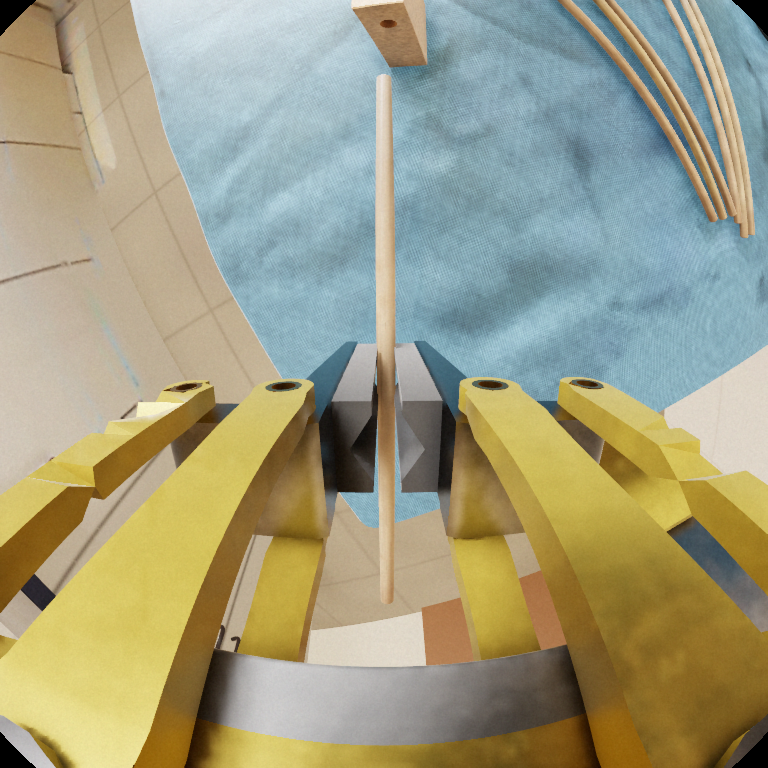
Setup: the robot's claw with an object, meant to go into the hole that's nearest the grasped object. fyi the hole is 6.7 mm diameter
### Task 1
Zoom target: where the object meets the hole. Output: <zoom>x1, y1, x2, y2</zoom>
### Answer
<zoom>310, 0, 480, 170</zoom>
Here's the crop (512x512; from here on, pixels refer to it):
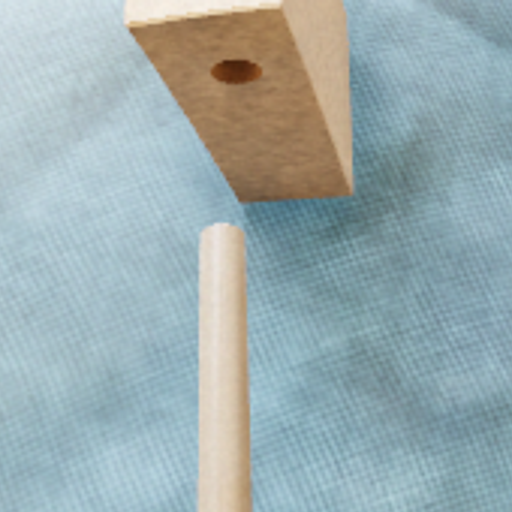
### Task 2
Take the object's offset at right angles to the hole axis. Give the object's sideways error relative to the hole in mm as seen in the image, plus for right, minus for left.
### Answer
-1.7 mm
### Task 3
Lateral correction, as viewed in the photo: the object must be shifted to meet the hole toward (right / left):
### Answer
Right
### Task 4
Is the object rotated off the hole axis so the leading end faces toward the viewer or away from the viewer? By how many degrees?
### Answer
Away, 6°
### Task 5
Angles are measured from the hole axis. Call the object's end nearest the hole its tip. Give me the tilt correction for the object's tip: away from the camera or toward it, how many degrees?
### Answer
Toward the camera, 6°
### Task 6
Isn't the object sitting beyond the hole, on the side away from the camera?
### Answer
No
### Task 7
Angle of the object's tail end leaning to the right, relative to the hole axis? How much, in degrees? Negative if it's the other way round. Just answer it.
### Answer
0
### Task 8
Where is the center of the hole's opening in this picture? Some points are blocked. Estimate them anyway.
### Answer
(236,71)
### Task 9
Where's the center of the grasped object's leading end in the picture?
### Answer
(222,231)
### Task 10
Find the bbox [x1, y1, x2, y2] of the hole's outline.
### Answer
[210, 59, 262, 84]
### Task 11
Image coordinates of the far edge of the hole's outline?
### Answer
(236,84)
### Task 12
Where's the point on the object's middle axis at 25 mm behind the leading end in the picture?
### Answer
(224,408)
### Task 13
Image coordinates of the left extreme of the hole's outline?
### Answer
(209,72)
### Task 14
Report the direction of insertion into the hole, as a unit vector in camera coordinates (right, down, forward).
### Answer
[0.00, -0.91, -0.41]
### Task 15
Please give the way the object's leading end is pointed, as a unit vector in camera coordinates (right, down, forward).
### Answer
[-0.01, -0.95, -0.31]
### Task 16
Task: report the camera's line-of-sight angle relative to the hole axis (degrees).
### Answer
56°
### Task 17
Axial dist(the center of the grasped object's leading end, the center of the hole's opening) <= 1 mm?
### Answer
No
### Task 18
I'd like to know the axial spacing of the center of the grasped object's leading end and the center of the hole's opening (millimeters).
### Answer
29.3 mm
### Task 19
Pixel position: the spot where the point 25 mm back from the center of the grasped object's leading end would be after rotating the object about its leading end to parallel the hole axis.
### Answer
(223,415)
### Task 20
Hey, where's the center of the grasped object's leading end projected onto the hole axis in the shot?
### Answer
(237,250)
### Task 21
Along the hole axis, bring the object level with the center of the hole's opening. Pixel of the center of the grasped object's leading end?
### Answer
(222,48)
